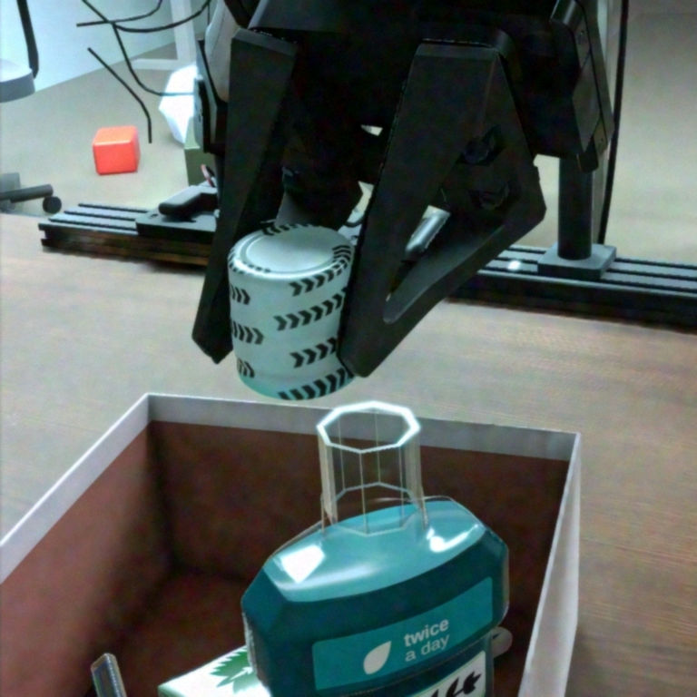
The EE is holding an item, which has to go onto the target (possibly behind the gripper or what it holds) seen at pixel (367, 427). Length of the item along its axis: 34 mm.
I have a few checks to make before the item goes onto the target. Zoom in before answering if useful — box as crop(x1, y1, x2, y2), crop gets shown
crop(150, 120, 550, 520)
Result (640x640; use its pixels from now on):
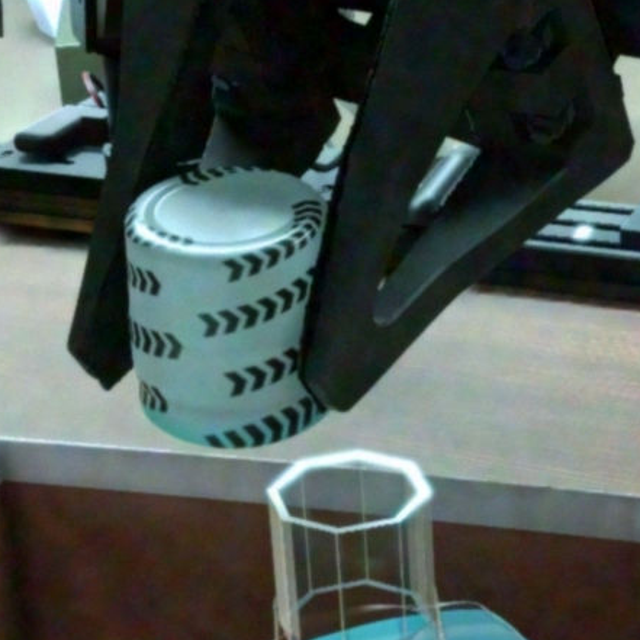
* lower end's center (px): [240, 395]
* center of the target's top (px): [348, 491]
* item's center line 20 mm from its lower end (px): [232, 287]
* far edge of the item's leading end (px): [239, 342]
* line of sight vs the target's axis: 60.9 degrees
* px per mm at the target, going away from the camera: 3.0
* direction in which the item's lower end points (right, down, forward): [0.04, 0.84, 0.53]
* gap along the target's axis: 0.016 m
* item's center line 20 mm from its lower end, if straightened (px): [230, 280]
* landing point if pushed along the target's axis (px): [249, 484]
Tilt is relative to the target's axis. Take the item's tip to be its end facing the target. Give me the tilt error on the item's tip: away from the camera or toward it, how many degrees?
Away from the camera, 7.2°
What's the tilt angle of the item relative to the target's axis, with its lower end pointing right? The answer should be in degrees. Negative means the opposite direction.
-1.0
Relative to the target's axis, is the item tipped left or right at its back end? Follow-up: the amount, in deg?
1.0 degrees right
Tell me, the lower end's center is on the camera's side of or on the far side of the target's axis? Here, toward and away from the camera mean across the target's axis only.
far side
